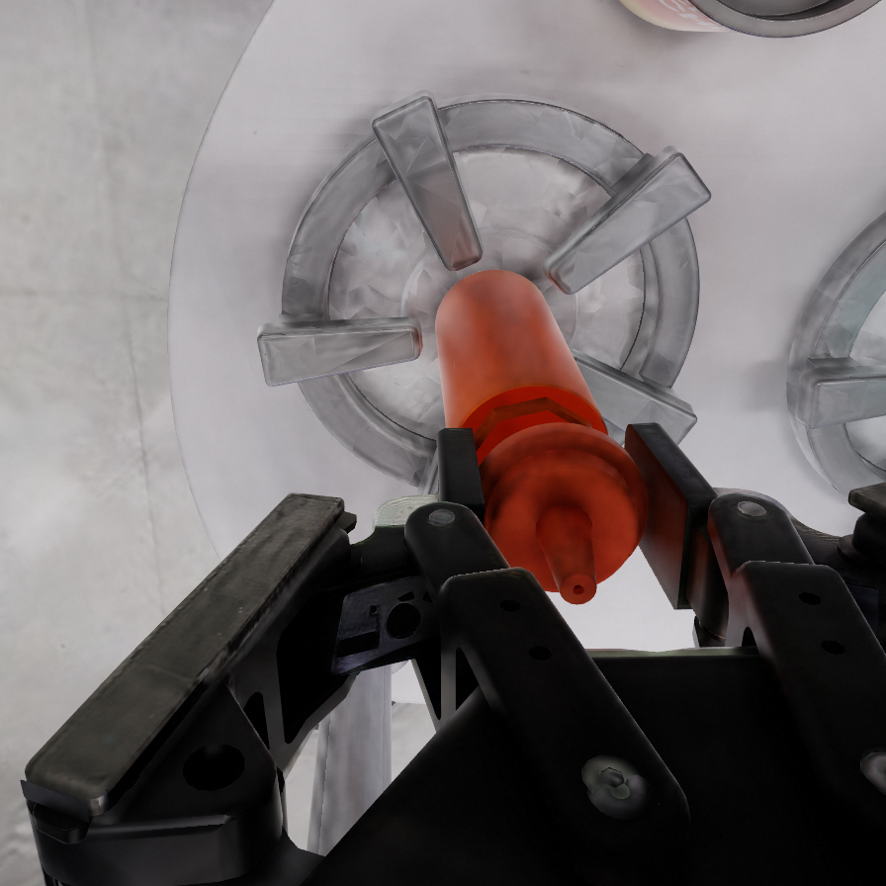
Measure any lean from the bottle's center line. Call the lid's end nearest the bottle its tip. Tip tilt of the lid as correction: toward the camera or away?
As correction, the tip should be tilted 7° toward the camera.

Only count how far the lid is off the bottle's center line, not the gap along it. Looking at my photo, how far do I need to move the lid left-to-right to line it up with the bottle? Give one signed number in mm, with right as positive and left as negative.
-1.9 mm

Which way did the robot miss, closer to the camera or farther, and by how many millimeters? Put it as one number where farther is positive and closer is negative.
+2.5 mm
